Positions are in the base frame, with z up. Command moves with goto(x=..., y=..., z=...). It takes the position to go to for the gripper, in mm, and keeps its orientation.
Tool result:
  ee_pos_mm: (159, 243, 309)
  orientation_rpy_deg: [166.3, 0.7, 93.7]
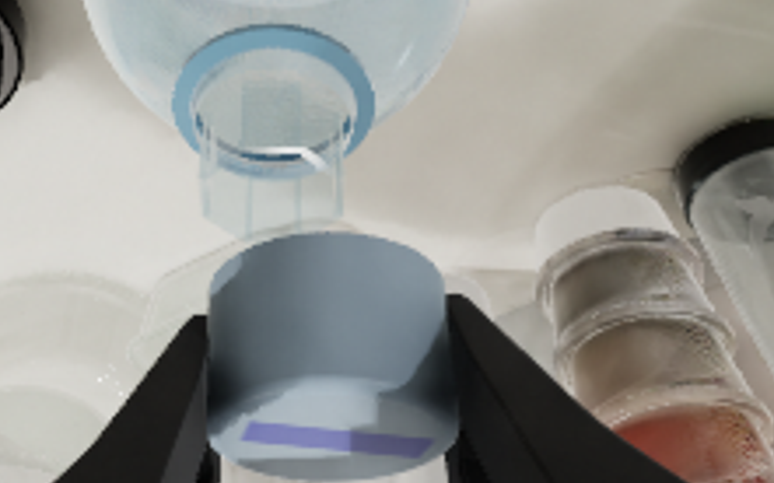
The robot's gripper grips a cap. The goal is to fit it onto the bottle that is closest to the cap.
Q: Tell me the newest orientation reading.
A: [166.3, 0.7, 93.7]
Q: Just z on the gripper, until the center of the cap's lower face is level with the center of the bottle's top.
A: goto(x=159, y=243, z=286)
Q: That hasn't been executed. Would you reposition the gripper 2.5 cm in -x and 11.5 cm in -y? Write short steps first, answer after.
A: Now at (159, 243, 309)
Move by (-25, -115, 0)
x: 159 - 25 = 134
y: 243 - 115 = 128
z: 309 + 0 = 309
Answer: goto(x=134, y=128, z=309)
